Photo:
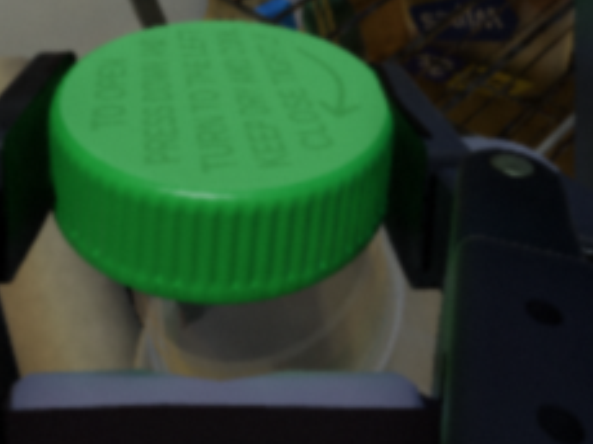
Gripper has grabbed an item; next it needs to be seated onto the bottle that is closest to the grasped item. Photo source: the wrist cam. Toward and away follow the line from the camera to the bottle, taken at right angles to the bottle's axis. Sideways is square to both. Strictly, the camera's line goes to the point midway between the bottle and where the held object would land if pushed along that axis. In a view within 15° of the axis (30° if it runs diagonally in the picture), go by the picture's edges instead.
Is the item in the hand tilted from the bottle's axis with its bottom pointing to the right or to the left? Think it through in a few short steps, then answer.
Bottom at [223, 165]
10 mm back along its center line: [226, 118]
If it were straight, that would be at [207, 125]
The difference has a component of 19.8 px to the right
At about 5.78 px/mm, that's 19.8 / 5.78 = 3.4 mm
Its rear end leans asin(3.4 / 10) = 20° that way, so its bottom points to the left
Final answer: Left

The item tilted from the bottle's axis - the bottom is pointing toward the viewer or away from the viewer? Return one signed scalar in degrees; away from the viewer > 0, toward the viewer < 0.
-3
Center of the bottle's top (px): [251, 234]
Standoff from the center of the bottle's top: 20.4 mm
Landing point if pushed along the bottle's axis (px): [252, 236]
